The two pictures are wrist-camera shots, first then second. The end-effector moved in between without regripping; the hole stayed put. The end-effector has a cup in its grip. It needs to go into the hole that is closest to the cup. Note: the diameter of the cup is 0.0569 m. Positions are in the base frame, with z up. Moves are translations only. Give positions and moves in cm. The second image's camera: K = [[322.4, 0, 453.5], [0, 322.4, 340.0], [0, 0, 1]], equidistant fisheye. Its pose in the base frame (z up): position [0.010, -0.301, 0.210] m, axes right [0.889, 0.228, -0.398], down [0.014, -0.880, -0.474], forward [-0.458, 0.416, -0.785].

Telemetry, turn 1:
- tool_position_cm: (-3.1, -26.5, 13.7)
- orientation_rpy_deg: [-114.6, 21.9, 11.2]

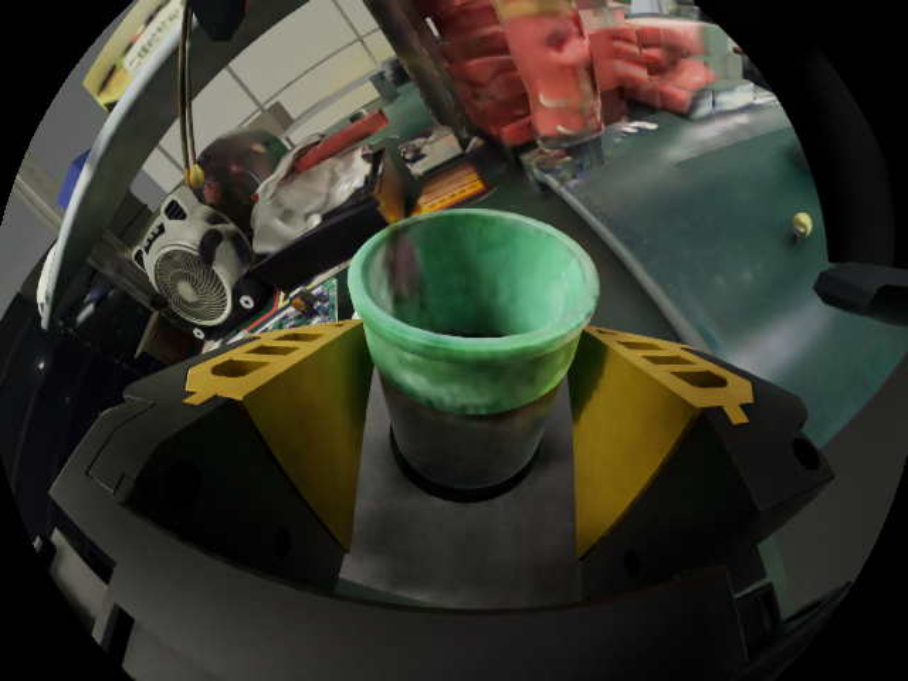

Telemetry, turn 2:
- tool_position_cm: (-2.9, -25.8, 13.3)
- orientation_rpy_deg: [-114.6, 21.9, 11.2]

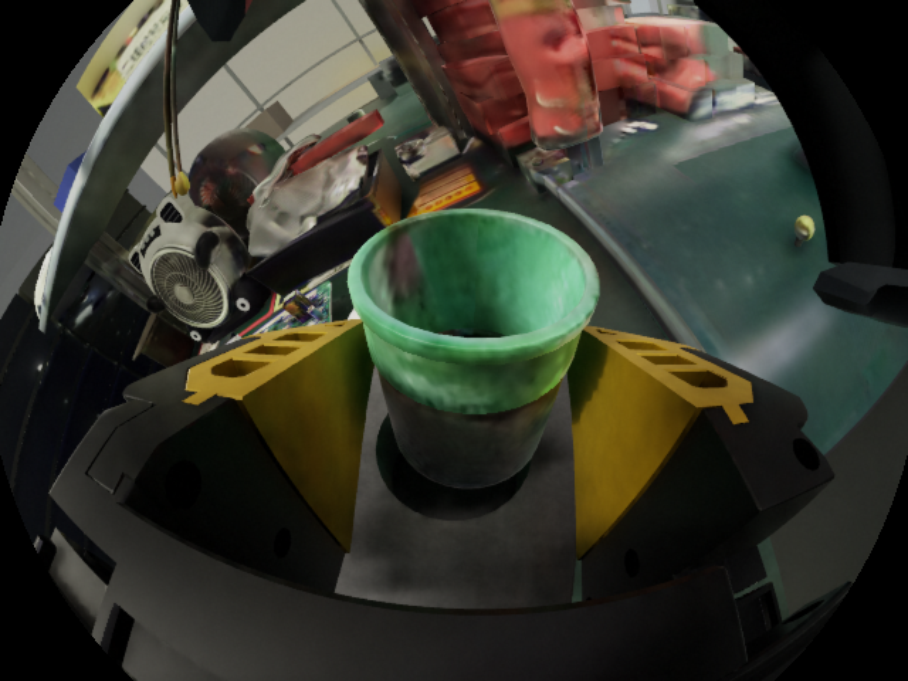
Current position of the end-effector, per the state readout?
(-2.9, -25.8, 13.3)
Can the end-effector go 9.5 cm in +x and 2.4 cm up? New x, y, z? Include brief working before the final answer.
Now at (-2.9, -25.8, 13.3)
Move by (9.5, 0.0, 2.4)
x: -2.9 + 9.5 = 6.6
y: -25.8 + 0.0 = -25.8
z: 13.3 + 2.4 = 15.7
Final answer: (6.6, -25.8, 15.7)
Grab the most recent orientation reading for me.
[-114.6, 21.9, 11.2]
